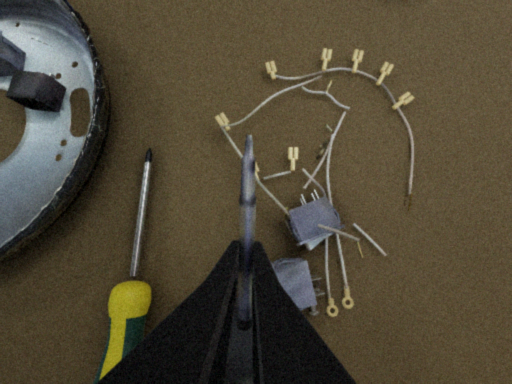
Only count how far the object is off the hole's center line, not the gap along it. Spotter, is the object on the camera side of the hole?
No
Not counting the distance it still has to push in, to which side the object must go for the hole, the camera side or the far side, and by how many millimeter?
To the camera side, 3 mm.
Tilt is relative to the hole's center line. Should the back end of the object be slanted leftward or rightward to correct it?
It should be slanted leftward.
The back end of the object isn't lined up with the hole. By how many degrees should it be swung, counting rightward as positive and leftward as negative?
-6°
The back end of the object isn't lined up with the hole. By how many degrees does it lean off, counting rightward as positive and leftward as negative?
+6°
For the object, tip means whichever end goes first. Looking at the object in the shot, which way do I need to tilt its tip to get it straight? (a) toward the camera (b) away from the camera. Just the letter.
a
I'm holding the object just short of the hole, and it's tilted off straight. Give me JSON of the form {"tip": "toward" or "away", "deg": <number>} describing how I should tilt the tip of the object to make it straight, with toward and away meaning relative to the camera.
{"tip": "toward", "deg": 2}
